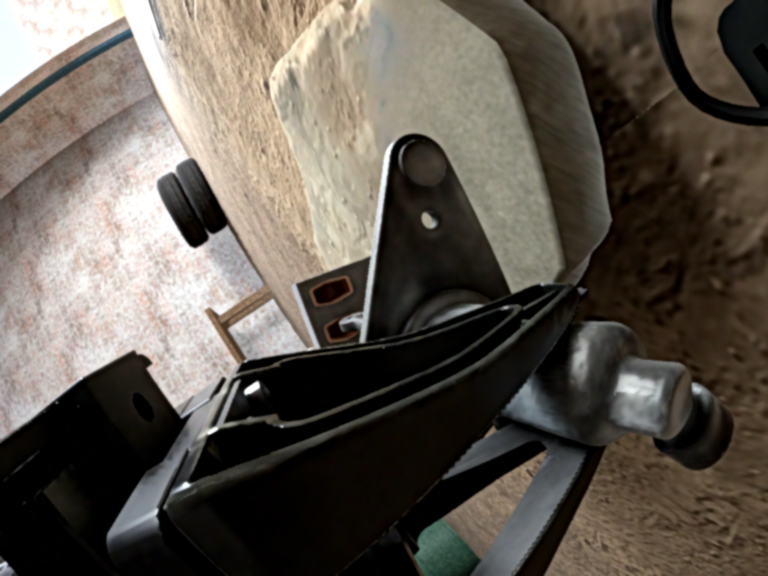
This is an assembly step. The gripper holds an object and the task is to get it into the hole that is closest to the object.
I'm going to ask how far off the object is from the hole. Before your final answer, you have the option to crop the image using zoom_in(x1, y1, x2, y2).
zoom_in(300, 260, 400, 360)
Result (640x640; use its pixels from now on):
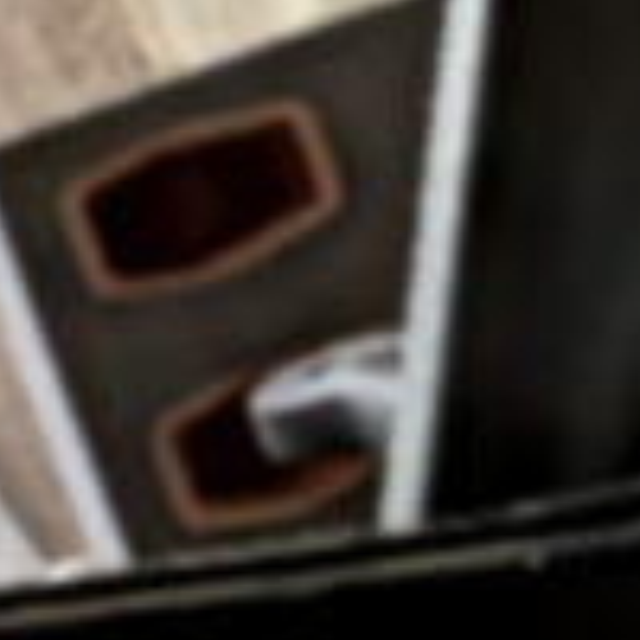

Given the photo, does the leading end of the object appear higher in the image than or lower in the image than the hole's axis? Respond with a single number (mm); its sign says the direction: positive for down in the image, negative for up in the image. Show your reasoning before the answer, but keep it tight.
Leading end at (325, 386), hole at (291, 433)
Gap along the axis ≈ 22.1 mm
Pushed straight in, it lands at (271, 380)
Its miss has a component of 52.8 px up in the image
Scale that way ≈ 9.78 px/mm
Offset = 52.8 / 9.78 = 5.4 mm
Final answer: -5.4

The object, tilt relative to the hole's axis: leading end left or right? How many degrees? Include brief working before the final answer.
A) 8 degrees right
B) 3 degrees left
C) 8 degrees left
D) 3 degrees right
Leading end at (325, 386)
50 mm back along its center line: (529, 419)
If it were straight, that would be at (491, 404)
The difference has a component of 37.9 px right
At about 12.85 px/mm, that's 37.9 / 12.85 = 2.9 mm
Its back end leans asin(2.9 / 50) = 3° that way, so its leading end points left
Final answer: B

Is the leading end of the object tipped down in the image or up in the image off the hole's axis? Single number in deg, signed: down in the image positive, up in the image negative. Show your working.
Leading end at (325, 386)
50 mm back along its center line: (529, 419)
If it were straight, that would be at (491, 404)
The difference has a component of 15.4 px down in the image
At about 13.52 px/mm, that's 15.4 / 13.52 = 1.1 mm
Its back end leans asin(1.1 / 50) = 1° that way, so its leading end points up in the image
Final answer: -1

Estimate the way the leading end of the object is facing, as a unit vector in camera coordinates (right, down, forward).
[-0.38, 0.03, 0.92]

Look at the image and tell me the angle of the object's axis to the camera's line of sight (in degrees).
18 degrees

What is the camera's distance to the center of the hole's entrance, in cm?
25.0 cm
